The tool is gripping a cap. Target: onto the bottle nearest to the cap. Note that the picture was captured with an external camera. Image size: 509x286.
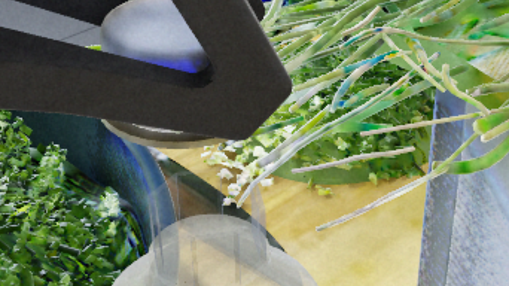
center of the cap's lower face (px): [183, 105]
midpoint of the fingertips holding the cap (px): [256, 71]
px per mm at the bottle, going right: 4.7
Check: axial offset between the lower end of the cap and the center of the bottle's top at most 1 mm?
no
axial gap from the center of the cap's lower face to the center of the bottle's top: 26.5 mm
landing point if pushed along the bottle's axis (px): [191, 210]
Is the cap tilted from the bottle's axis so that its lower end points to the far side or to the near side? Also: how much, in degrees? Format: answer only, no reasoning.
near side, 4°
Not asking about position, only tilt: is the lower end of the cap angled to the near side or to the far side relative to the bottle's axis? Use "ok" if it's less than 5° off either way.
ok
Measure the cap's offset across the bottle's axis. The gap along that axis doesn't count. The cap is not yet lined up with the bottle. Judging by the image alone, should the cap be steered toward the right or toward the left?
Toward the right
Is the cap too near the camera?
Yes
